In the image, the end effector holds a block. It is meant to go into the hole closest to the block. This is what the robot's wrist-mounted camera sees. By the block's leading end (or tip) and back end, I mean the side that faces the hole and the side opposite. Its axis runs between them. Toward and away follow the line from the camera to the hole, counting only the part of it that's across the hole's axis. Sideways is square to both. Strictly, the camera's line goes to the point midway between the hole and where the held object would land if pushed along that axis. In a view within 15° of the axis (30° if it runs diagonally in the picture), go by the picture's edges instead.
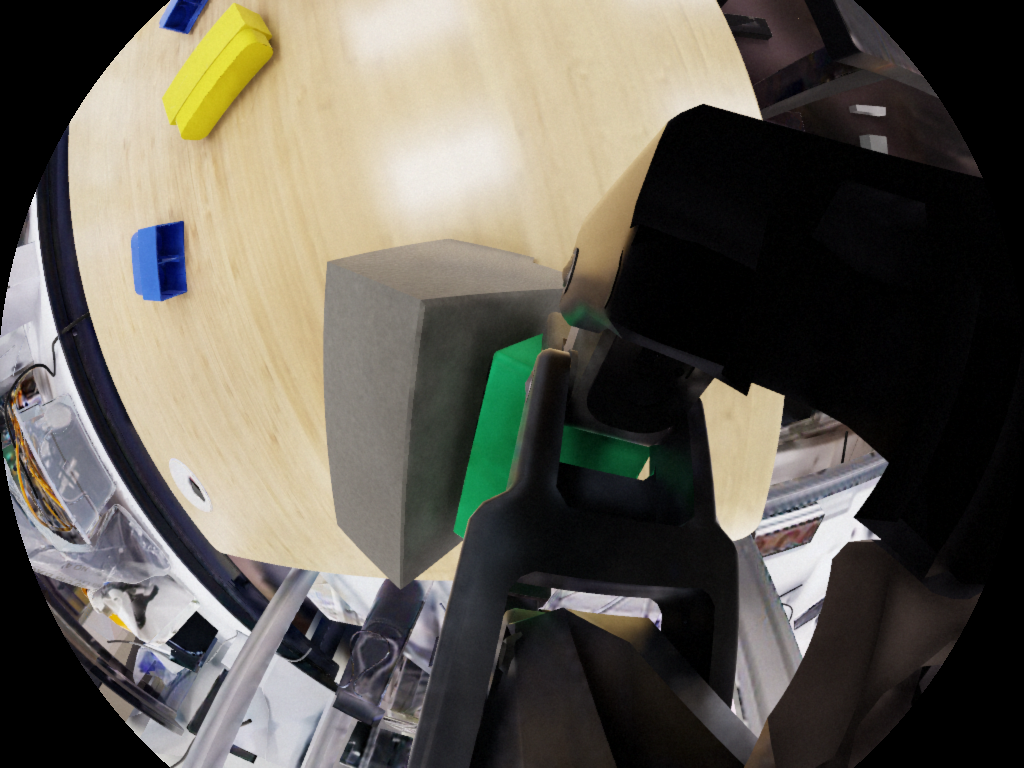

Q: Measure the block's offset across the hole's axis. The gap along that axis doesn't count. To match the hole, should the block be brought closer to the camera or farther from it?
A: Farther
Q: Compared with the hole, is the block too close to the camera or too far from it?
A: Too close
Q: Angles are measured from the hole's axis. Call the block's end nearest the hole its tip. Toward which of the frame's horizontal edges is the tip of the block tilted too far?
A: Toward the bottom edge
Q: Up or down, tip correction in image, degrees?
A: Up 2.0°
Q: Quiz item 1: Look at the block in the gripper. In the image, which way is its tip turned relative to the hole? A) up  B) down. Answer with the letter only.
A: B
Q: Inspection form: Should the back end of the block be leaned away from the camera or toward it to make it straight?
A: The back end should be leaned 4.1° toward the camera.
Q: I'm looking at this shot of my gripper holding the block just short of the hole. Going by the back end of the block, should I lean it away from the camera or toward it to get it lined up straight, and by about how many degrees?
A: Toward the camera, 4.1°
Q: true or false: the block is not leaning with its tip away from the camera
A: true
